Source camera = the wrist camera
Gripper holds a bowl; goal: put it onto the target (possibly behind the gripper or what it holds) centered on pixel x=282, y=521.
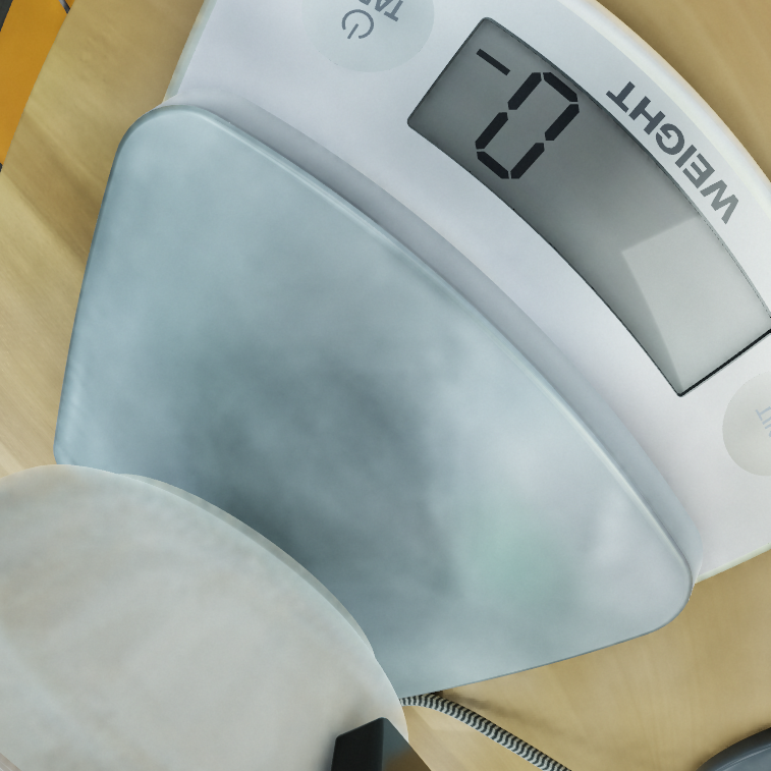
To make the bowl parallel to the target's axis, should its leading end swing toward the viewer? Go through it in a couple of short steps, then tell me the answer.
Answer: If it were straight, the bowl would be seen about 65° from end-on
It's seen about 73° from end-on
Its tail end leans 73 - 65 = 8° away from the viewer, so its leading end points toward the viewer
So: no

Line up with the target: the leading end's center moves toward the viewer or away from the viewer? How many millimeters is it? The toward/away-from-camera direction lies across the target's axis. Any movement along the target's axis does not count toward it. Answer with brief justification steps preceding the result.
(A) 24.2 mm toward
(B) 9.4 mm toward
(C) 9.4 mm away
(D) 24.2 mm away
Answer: Leading end at (225, 595), target at (282, 521)
Gap along the axis ≈ 21.9 mm
Pushed straight on, it lands at (269, 536)
Its miss has a component of 20.1 px away from the viewer
Scale that way ≈ 2.14 px/mm
Offset = 20.1 / 2.14 = 9.4 mm
So: B
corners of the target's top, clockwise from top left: (136, 73), (719, 612), (340, 710), (48, 469)
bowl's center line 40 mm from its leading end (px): (128, 727)
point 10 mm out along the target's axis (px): (263, 548)
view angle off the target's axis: 55°
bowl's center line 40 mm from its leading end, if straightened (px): (128, 725)
